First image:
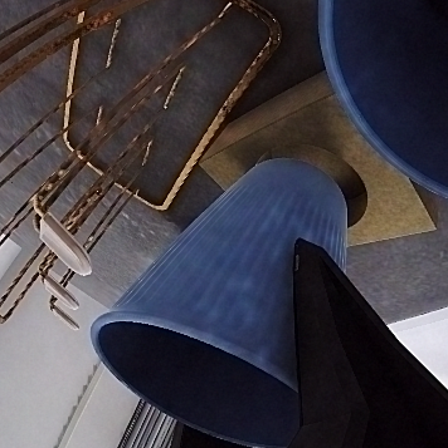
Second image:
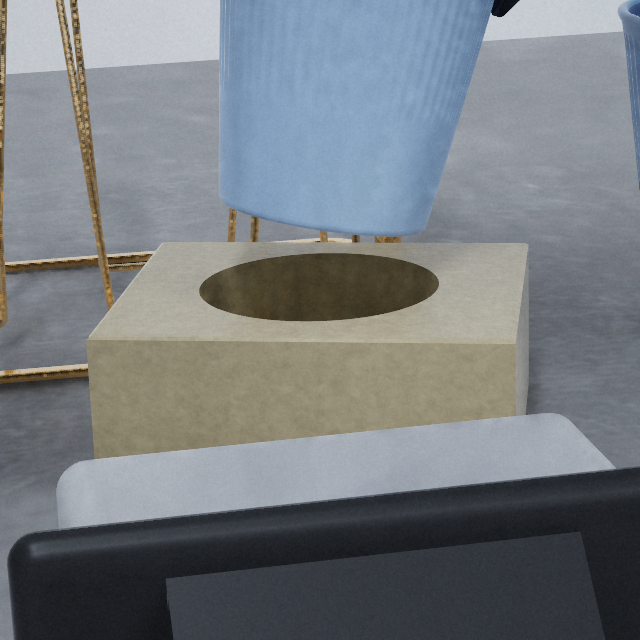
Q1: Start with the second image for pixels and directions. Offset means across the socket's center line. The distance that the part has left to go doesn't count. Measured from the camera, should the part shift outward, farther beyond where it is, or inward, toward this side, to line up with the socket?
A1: Inward
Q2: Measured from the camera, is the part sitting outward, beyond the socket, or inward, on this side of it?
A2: Outward
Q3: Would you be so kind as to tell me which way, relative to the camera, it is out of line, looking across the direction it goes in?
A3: Away from the camera
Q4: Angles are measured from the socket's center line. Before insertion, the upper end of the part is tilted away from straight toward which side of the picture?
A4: Right
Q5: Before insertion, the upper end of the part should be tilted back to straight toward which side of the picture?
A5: Left
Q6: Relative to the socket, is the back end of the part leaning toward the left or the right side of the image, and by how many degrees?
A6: Toward the right side, 10 degrees
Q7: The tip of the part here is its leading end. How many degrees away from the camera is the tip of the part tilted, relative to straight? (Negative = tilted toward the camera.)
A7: -6°
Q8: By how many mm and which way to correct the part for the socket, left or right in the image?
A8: 1.4 mm left
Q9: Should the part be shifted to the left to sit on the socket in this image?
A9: Yes
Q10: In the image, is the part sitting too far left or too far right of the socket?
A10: Right
